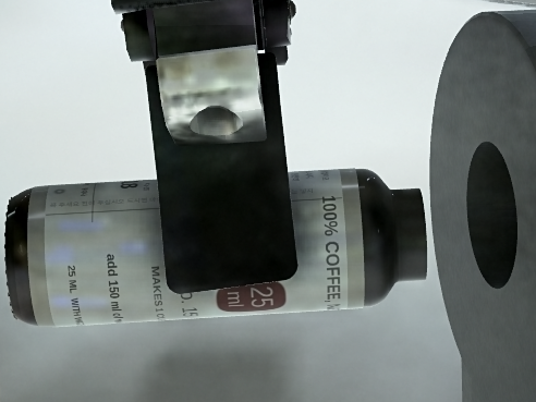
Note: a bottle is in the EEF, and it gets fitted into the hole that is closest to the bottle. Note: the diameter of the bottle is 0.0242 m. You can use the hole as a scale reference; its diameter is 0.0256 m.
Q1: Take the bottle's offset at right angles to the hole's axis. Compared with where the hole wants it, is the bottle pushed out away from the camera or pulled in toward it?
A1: Pushed out

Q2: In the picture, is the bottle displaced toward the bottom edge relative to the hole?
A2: Yes

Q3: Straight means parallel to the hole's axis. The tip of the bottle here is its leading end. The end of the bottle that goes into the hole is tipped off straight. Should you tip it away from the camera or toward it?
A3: away

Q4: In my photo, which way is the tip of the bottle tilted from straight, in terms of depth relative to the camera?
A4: Toward the camera

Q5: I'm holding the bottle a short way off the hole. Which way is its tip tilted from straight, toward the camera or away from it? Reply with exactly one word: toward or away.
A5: toward
